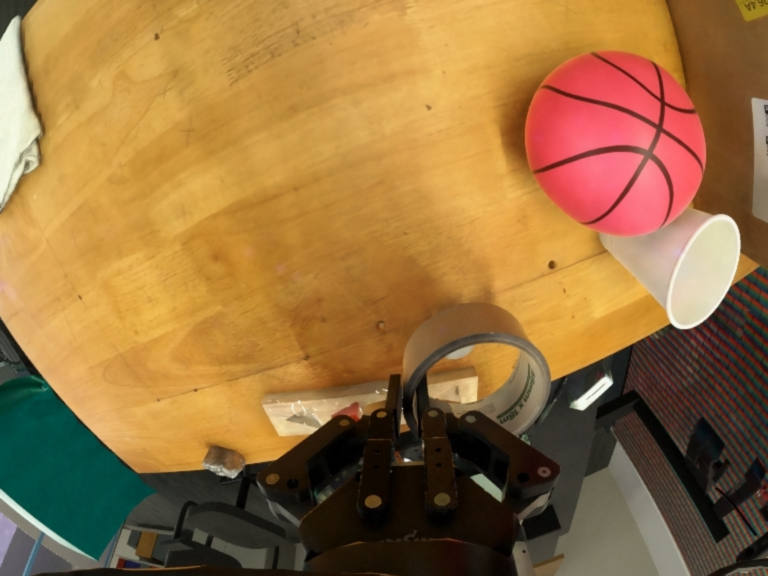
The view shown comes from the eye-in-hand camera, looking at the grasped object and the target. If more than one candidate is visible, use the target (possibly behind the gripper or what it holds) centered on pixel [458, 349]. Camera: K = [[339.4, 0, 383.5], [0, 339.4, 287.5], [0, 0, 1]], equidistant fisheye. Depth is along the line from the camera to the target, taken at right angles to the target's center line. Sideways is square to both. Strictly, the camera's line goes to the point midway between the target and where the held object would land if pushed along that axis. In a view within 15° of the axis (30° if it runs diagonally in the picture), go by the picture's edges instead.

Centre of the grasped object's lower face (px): [467, 361]
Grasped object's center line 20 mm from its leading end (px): [472, 376]
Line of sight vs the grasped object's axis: 33°
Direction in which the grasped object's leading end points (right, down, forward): [0.04, -0.32, 0.95]
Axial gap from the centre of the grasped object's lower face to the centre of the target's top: 2.15 cm
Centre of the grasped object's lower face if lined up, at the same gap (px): [465, 367]
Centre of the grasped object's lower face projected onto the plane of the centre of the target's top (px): [460, 342]
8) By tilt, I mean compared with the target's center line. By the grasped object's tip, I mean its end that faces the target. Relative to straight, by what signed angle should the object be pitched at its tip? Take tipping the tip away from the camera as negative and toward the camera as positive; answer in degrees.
+11°
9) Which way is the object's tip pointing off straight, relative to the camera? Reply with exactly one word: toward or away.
away
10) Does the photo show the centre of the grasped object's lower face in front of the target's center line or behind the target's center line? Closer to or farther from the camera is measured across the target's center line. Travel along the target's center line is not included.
In front
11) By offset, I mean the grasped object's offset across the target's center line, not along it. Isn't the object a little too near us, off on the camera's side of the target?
Yes
